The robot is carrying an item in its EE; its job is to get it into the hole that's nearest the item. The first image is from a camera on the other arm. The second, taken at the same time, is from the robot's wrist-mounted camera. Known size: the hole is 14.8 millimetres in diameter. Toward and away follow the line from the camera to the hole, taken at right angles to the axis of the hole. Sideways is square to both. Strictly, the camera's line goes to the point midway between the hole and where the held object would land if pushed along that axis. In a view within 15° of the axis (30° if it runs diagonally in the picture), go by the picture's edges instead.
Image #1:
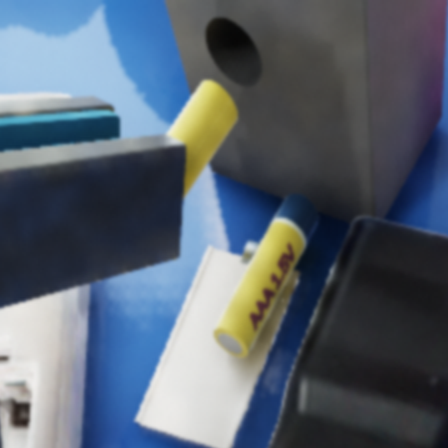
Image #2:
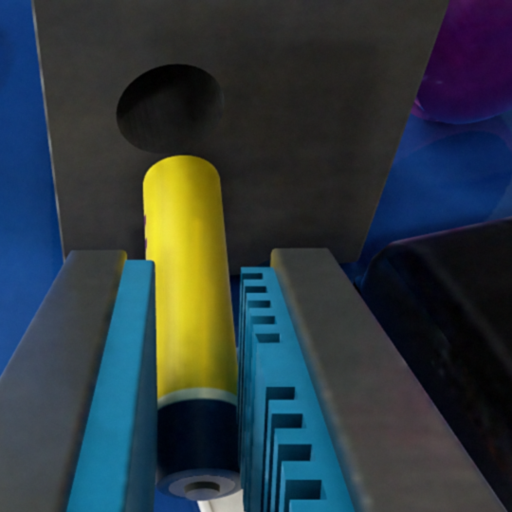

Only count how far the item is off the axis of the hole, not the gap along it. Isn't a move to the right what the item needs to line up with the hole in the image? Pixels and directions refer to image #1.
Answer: No
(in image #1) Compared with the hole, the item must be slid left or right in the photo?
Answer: Left
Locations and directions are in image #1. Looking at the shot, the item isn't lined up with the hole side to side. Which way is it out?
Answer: Right
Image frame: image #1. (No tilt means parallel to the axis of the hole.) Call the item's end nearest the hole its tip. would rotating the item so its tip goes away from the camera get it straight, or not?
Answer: yes
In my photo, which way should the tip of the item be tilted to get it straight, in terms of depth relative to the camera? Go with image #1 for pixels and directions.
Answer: Away from the camera
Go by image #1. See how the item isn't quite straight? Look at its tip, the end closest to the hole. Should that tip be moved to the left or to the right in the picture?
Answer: Left
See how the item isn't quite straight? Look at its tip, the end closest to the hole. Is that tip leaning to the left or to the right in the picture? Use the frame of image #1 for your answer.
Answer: Right
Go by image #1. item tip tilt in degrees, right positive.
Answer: 2
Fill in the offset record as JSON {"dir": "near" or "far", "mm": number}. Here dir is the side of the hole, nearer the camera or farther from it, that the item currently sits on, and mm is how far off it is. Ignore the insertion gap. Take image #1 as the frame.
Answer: {"dir": "far", "mm": 3.1}
